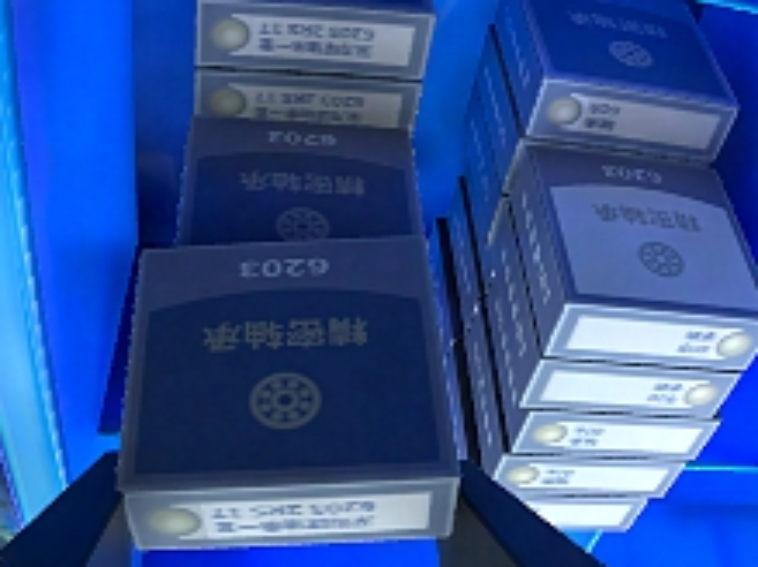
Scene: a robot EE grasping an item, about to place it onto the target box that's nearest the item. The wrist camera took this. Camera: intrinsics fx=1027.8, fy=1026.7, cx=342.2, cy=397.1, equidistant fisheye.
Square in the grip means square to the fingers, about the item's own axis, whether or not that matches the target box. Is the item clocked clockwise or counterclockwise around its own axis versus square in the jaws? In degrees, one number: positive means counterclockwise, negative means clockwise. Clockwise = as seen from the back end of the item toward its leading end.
7

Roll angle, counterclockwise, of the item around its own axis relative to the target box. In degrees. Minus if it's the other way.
8

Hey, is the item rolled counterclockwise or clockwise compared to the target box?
Counterclockwise

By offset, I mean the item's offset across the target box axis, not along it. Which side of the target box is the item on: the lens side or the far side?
the lens side

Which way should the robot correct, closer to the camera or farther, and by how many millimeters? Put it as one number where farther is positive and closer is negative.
+2.1 mm

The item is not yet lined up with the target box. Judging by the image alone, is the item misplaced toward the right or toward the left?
Toward the left

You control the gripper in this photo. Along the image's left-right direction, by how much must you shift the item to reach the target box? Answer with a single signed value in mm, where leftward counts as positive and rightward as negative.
-4.3 mm

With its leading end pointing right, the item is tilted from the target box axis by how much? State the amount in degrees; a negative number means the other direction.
-1

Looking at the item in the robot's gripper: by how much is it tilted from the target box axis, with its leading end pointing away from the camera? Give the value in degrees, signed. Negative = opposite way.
1

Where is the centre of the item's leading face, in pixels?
(285, 275)

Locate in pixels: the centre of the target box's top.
(307, 97)

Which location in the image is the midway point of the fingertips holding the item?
(300, 473)

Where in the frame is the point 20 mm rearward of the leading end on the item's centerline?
(287, 370)

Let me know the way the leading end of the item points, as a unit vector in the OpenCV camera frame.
[-0.05, -0.79, 0.61]

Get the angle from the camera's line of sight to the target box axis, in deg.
36

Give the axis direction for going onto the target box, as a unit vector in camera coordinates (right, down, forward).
[-0.04, -0.80, 0.60]

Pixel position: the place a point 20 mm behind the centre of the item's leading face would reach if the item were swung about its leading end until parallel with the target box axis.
(286, 372)

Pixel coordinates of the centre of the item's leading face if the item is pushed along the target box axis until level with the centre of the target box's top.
(285, 89)
